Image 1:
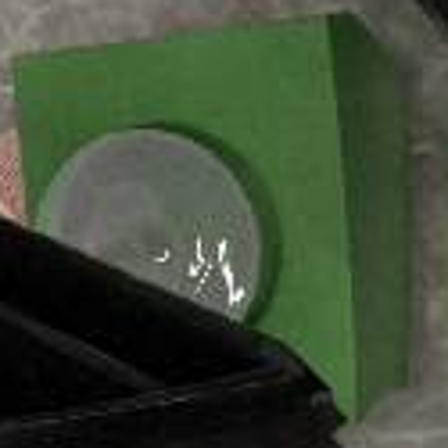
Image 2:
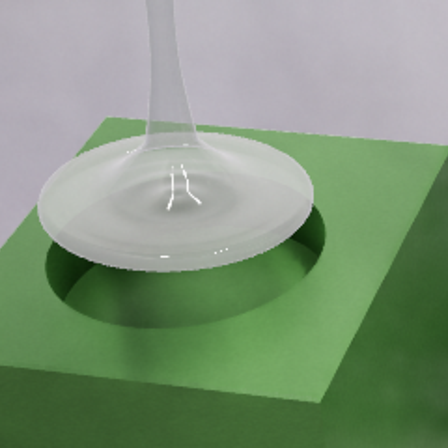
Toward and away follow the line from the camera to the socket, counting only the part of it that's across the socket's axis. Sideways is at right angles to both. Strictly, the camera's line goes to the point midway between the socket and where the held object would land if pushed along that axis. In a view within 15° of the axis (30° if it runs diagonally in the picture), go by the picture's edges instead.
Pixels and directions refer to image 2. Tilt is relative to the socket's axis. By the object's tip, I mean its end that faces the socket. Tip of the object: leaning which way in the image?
Left
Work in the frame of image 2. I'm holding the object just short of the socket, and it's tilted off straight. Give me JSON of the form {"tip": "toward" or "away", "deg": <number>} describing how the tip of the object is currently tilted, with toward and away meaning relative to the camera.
{"tip": "toward", "deg": 3}
